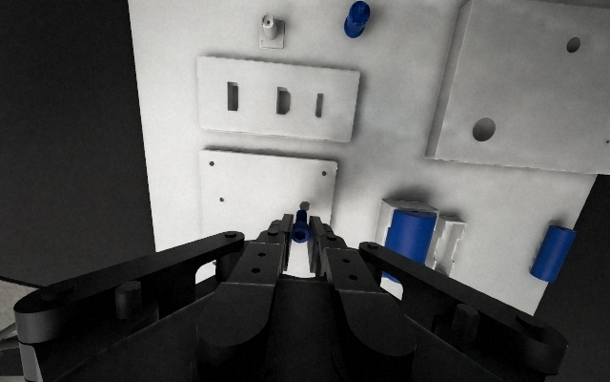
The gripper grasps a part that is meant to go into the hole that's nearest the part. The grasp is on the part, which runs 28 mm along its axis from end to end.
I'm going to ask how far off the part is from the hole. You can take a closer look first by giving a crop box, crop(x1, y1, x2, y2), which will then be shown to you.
crop(260, 170, 360, 270)
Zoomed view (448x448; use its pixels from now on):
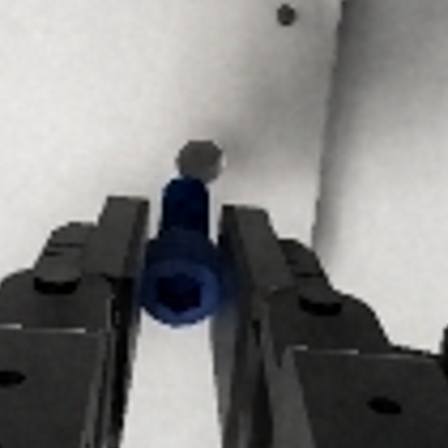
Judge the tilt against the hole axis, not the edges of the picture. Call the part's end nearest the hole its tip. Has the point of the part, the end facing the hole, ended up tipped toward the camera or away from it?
Toward the camera
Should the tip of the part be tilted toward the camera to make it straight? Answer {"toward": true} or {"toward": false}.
{"toward": false}
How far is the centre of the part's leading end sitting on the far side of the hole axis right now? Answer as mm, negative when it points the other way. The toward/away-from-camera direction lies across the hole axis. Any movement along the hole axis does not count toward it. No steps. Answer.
2.5
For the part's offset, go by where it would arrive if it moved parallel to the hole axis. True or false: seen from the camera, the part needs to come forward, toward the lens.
True
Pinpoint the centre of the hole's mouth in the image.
(200, 162)
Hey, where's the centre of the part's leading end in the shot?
(186, 194)
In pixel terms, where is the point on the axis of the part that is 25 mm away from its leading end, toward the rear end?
(180, 280)
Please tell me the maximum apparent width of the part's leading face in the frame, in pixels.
47 px
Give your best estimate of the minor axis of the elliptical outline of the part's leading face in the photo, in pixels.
40 px
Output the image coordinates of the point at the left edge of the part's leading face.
(162, 193)
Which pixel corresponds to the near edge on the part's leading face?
(186, 173)
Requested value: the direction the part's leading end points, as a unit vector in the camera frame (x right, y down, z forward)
[0.02, -0.42, 0.91]
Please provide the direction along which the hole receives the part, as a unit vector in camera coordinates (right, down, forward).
[-0.01, -0.24, 0.97]
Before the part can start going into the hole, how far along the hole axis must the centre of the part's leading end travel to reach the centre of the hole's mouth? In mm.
Hard to tell from this far: probably 2 to 20 mm. A closer look would help.
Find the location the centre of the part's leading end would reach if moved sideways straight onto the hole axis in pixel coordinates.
(200, 181)
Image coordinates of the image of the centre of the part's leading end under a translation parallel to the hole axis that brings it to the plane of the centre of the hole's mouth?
(186, 174)
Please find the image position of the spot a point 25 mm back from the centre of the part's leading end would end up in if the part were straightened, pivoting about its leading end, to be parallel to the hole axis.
(184, 253)
